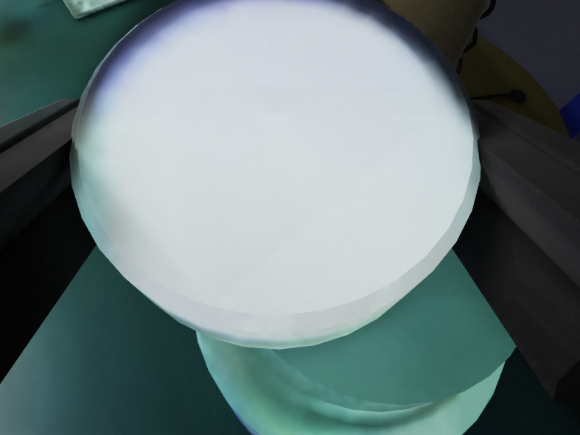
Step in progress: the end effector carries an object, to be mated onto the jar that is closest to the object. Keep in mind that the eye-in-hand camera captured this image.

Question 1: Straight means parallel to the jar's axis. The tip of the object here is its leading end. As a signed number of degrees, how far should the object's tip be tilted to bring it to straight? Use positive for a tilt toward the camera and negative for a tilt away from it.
+4°
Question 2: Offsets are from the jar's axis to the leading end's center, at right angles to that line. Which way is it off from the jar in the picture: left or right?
Left
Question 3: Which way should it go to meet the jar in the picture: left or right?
Right
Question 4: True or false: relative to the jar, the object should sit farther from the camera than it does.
False
